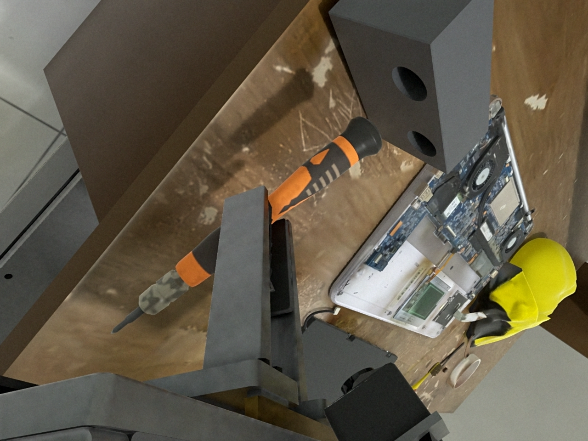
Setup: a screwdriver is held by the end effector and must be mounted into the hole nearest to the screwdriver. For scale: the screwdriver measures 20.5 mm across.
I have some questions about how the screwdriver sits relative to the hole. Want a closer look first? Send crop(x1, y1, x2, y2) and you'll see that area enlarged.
crop(210, 30, 500, 320)
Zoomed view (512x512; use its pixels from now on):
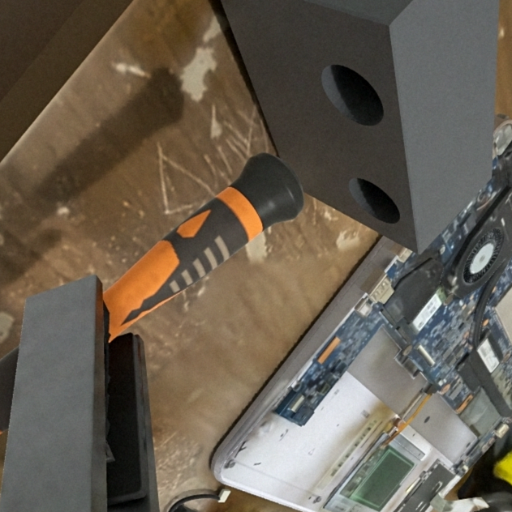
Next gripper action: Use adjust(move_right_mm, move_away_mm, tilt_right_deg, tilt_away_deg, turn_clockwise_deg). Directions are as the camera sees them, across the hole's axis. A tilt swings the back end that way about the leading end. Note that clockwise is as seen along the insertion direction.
adjust(-2.5, 6.0, 9, 2, 0)
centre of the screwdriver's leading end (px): (290, 173)
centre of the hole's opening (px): (351, 96)
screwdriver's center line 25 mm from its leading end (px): (219, 229)
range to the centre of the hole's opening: 19.8 cm
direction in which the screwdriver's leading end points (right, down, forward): [0.79, -0.62, 0.06]
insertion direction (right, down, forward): [0.69, -0.73, 0.03]
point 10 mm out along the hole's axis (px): (327, 121)
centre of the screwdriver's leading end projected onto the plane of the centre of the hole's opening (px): (366, 94)
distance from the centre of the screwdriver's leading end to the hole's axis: 6 mm
